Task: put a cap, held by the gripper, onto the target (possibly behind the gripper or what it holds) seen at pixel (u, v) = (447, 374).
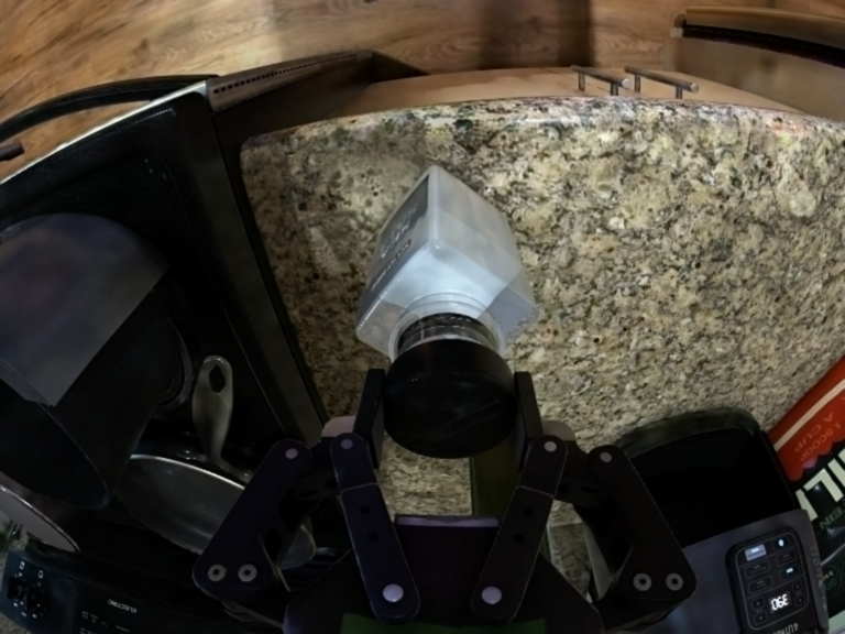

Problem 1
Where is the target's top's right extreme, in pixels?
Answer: (501, 372)

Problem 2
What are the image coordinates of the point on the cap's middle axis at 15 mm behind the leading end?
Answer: (449, 413)

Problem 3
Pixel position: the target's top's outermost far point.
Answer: (448, 410)

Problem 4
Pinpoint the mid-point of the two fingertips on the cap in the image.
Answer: (449, 382)

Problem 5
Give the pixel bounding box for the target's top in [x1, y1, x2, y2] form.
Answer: [393, 331, 501, 409]

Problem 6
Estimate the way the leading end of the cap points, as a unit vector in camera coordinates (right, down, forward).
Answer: [0.04, -0.60, 0.80]

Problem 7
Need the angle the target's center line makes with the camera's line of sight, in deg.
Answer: 44.0°

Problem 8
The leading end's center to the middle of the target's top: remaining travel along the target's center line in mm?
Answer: 11.2 mm

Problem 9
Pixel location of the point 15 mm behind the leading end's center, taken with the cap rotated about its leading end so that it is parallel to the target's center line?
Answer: (450, 413)

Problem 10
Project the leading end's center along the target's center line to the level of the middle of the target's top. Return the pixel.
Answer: (448, 368)

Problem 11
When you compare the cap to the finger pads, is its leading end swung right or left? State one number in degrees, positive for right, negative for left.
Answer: -0.9

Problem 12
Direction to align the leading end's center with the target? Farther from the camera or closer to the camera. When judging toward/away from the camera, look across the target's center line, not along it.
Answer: farther

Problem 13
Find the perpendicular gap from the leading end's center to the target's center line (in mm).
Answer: 3.2 mm
